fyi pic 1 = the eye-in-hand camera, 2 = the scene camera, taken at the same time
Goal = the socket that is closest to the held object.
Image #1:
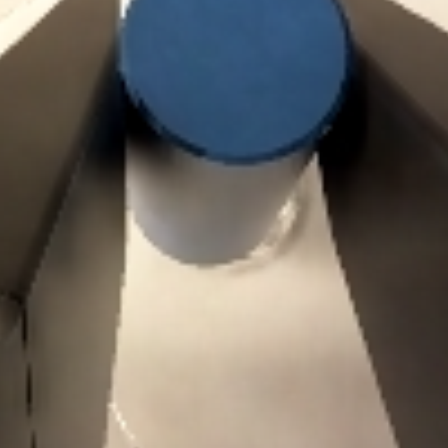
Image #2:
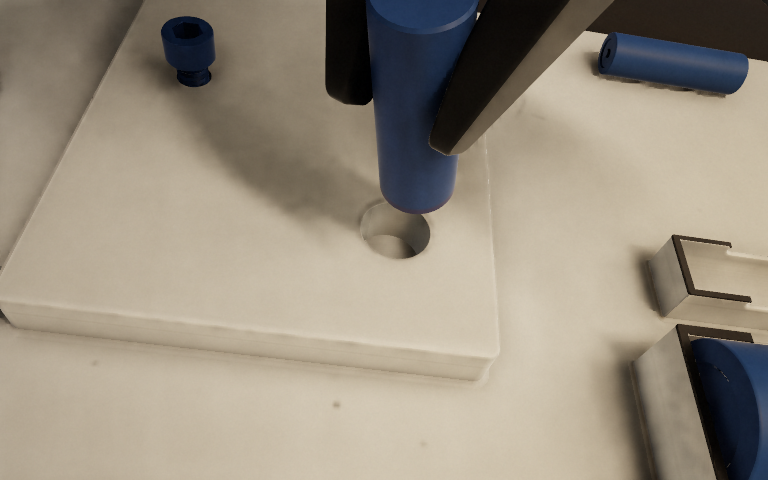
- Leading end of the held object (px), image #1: [204, 185]
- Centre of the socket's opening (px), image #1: [226, 185]
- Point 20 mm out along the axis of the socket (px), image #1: [226, 192]
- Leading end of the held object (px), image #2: [417, 182]
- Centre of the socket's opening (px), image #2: [395, 229]
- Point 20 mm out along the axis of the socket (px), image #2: [410, 173]
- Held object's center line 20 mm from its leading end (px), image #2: [418, 122]
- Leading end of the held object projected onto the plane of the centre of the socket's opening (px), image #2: [401, 236]
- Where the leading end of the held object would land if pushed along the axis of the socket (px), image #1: [206, 179]
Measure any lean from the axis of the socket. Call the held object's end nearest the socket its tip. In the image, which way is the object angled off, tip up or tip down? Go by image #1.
Tip down
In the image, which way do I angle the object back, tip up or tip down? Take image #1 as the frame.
Tip up
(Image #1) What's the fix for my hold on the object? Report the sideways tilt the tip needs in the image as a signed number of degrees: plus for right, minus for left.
4°
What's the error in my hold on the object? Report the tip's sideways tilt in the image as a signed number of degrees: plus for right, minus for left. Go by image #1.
-4°
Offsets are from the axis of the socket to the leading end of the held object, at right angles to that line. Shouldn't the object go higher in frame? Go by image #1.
No
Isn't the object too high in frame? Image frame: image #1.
Yes
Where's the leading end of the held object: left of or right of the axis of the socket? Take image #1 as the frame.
Left
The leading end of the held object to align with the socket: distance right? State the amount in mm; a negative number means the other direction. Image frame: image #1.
+2.3
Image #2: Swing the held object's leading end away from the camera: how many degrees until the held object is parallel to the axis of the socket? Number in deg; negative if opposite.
-11
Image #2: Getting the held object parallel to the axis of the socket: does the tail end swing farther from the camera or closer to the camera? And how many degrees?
11° farther
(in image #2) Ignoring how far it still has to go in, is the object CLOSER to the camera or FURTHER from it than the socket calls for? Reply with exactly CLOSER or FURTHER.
CLOSER
